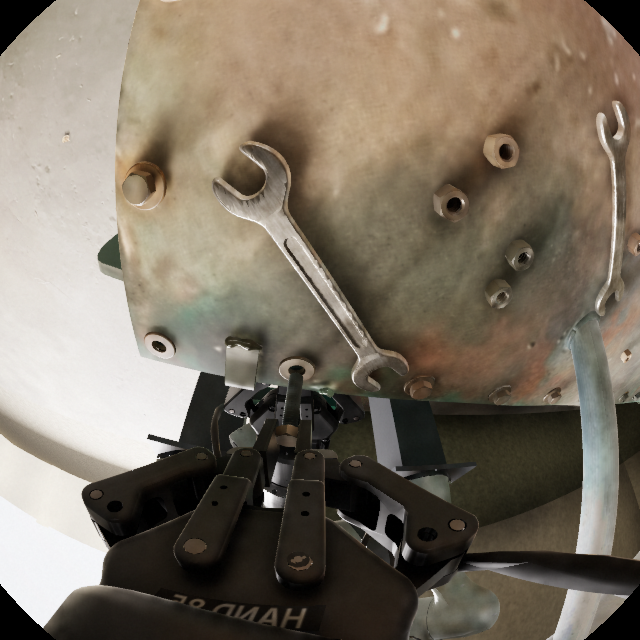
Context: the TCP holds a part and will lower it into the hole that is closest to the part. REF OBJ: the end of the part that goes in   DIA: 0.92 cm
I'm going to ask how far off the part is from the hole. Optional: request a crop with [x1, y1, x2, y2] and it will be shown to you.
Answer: [250, 330, 350, 430]
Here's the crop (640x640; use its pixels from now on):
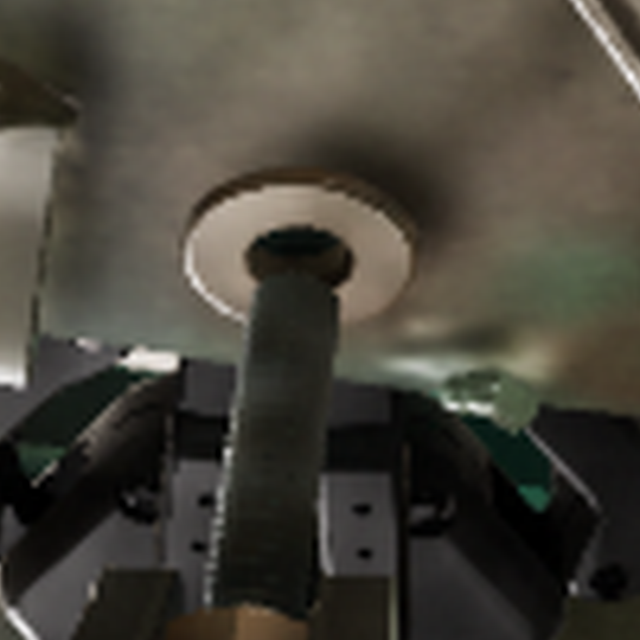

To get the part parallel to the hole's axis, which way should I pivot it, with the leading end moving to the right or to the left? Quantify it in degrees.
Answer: Left, 3°

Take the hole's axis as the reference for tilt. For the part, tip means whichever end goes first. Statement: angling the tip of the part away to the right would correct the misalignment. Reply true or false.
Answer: false

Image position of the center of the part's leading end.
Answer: [296, 297]

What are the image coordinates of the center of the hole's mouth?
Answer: [300, 261]

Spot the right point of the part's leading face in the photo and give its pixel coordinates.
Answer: [343, 302]

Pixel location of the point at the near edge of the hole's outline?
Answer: [302, 224]

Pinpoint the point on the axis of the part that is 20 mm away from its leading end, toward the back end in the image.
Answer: [274, 460]

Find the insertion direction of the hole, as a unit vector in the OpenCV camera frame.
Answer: [-0.01, -0.63, 0.78]

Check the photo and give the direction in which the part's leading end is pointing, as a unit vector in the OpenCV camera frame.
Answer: [0.05, -0.62, 0.78]

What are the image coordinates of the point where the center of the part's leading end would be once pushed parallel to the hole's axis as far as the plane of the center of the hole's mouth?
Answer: [298, 271]

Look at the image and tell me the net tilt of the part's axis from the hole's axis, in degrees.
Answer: 3°
